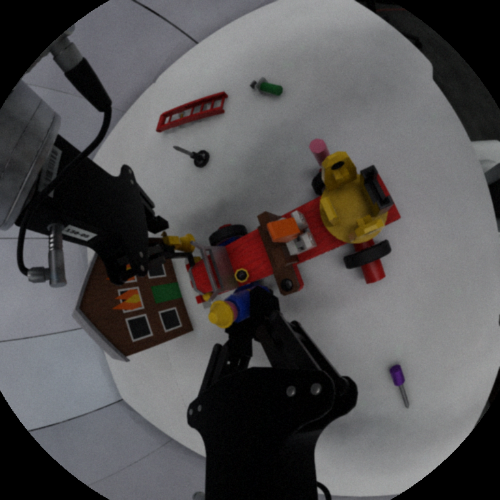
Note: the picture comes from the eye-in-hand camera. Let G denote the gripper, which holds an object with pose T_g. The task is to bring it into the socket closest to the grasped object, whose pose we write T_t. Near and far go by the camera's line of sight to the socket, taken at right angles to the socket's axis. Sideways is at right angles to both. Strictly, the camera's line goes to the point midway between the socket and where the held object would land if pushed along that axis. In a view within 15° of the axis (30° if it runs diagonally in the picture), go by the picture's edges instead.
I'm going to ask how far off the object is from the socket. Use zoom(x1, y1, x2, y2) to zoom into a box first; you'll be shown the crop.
zoom(240, 230, 340, 330)
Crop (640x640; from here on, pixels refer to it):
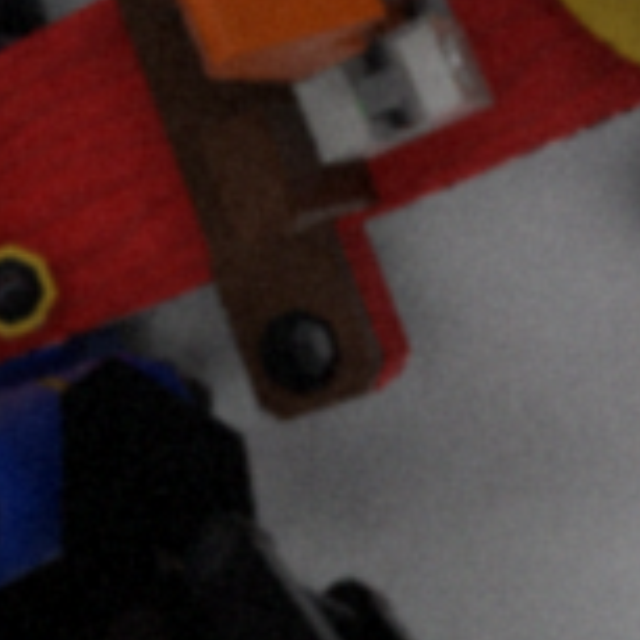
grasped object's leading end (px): (197, 398)
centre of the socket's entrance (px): (299, 352)
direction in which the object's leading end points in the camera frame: [0.52, -0.01, 0.86]
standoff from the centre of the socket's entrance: 31.0 mm
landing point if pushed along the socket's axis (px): (286, 353)
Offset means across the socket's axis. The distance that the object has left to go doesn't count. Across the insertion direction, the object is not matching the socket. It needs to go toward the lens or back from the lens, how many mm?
Toward the lens, 1.8 mm.
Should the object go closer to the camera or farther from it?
Closer
